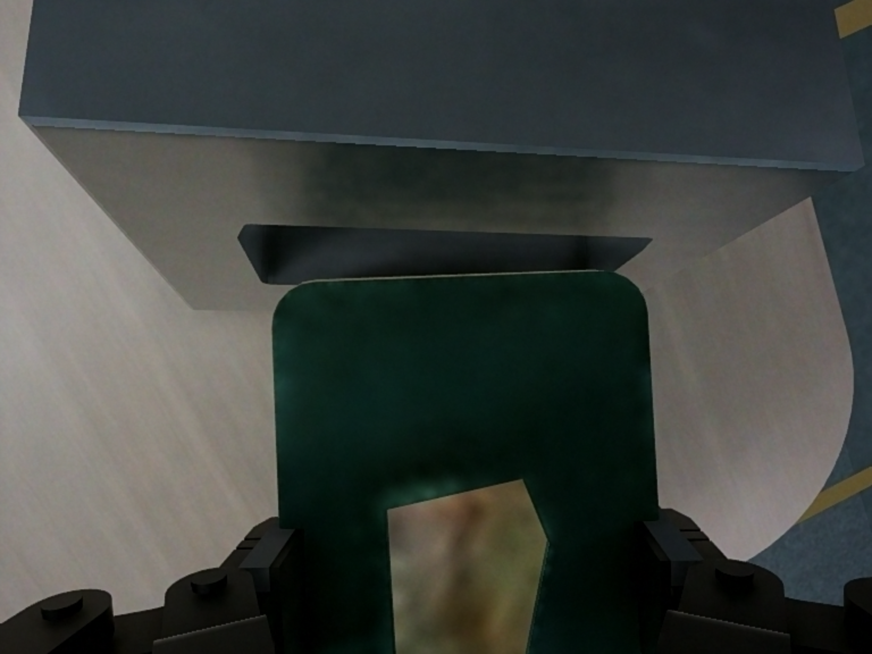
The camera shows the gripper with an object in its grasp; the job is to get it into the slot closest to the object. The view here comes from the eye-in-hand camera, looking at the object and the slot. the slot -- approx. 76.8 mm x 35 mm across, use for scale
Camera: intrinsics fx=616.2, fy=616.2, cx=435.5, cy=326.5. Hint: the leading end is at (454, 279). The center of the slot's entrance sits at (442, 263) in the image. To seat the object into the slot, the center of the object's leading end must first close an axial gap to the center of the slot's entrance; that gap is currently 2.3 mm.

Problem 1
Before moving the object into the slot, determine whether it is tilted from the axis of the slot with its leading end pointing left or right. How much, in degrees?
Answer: 0°

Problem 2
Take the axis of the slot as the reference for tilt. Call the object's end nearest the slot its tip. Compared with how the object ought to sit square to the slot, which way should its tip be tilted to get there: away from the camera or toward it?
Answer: Away from the camera

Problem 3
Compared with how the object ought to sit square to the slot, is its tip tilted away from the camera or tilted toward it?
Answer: Toward it

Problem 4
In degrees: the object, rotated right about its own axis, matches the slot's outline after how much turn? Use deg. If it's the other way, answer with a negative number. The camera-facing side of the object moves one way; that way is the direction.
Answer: 13

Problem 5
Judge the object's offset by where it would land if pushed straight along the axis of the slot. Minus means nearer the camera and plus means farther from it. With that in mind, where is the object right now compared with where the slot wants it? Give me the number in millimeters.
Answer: +3.5 mm

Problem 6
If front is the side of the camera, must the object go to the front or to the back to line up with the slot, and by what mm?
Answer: To the front, 3.5 mm.
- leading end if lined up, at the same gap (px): (443, 274)
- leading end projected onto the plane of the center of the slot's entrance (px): (454, 268)
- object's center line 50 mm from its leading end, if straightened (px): (463, 532)
